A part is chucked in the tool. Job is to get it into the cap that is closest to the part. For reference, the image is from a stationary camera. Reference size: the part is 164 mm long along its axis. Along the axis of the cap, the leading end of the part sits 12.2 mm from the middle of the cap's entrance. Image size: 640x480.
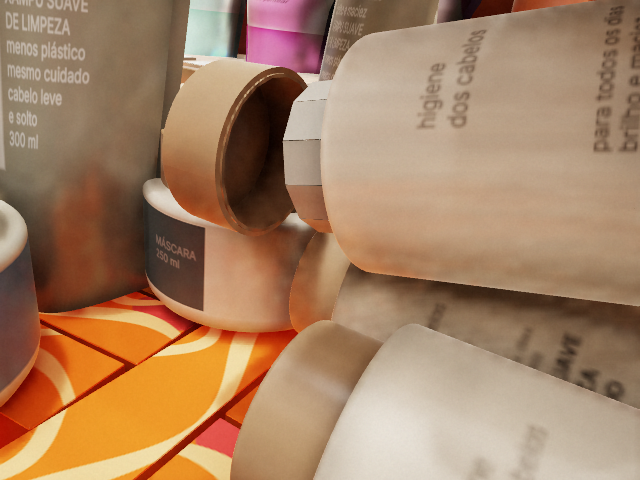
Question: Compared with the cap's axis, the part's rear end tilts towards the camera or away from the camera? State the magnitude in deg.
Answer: 4° towards

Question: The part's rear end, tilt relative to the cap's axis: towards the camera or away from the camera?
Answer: towards
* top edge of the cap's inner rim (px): (293, 78)
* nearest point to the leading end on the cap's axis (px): (313, 165)
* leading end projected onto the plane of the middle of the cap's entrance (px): (288, 148)

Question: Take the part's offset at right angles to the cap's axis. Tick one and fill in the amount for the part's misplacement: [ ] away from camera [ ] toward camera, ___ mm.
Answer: Away from camera, 5.7 mm

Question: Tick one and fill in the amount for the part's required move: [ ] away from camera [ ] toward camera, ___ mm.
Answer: Toward camera, 5.7 mm

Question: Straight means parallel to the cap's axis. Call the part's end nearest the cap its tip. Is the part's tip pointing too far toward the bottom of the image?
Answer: Yes

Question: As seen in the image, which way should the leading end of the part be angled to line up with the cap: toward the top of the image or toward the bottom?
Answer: top
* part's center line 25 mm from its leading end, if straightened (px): (412, 179)
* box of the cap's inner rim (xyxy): [224, 78, 315, 228]
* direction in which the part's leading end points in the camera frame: [-0.85, -0.08, 0.52]
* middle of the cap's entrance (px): (274, 155)
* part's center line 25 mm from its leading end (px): (413, 157)

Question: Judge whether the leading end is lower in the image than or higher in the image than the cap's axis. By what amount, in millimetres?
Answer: 2.8 mm higher

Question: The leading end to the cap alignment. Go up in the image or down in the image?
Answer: down
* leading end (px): (325, 158)
